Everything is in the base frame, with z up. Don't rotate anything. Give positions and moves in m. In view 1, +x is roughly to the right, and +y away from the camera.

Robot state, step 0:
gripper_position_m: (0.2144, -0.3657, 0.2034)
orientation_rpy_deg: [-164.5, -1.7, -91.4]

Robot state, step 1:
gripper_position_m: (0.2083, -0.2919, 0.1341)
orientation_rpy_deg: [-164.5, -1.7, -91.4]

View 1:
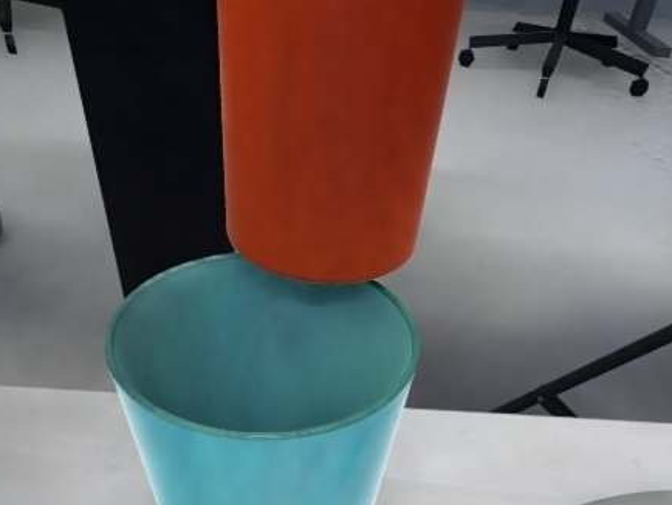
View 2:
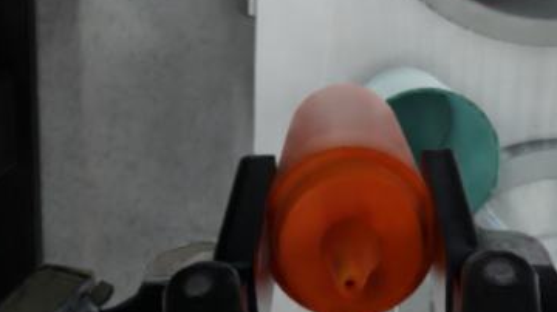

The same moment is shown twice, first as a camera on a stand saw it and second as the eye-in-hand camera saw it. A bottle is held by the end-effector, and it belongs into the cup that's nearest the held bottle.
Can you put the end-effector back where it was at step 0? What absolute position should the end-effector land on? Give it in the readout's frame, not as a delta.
(0.2144, -0.3657, 0.2034)
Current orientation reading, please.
[-164.5, -1.7, -91.4]
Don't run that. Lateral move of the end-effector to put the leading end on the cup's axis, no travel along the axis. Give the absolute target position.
(0.1981, -0.3168, 0.1341)
